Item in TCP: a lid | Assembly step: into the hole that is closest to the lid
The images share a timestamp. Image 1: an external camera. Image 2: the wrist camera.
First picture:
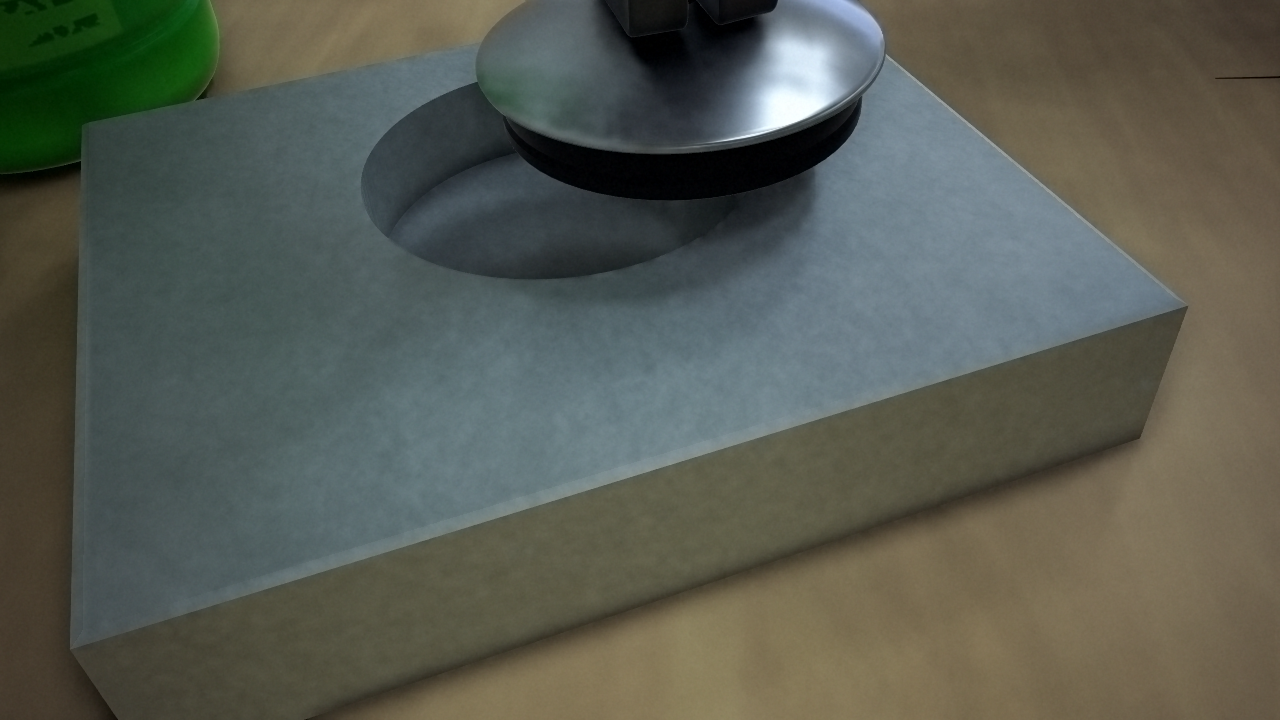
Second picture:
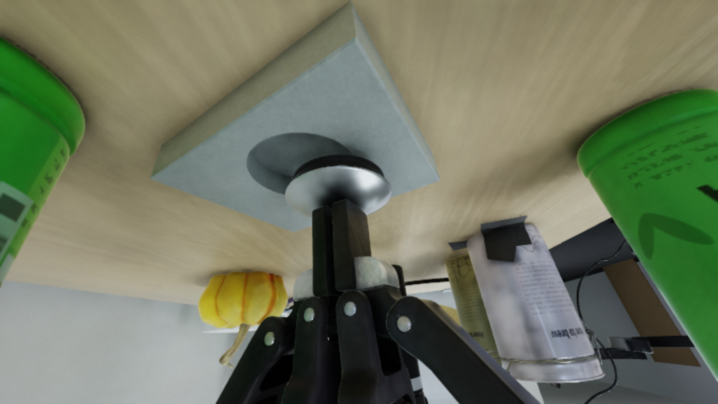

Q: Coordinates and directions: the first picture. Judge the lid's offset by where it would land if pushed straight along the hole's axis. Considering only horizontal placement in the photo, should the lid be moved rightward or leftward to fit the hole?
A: It should be moved leftward.
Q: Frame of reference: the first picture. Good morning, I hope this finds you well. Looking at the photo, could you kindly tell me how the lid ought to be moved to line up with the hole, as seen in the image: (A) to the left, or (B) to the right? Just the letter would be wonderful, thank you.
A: A
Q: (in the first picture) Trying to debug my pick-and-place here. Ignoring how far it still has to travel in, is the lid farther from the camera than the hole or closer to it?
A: Closer
